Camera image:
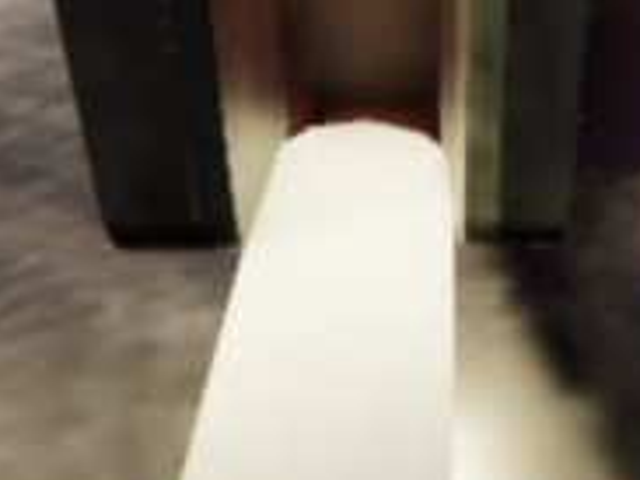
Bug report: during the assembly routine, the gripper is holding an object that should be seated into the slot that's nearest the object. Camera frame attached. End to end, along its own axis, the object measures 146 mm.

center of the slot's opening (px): (391, 118)
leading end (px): (365, 129)
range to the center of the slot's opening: 8.1 cm
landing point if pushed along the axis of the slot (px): (366, 108)
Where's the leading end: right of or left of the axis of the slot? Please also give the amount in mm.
left, 2 mm
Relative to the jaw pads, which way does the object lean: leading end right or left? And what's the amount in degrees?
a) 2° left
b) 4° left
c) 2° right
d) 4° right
a
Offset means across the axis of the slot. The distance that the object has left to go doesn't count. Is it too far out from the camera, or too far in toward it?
Too far in toward the camera, 1 mm.
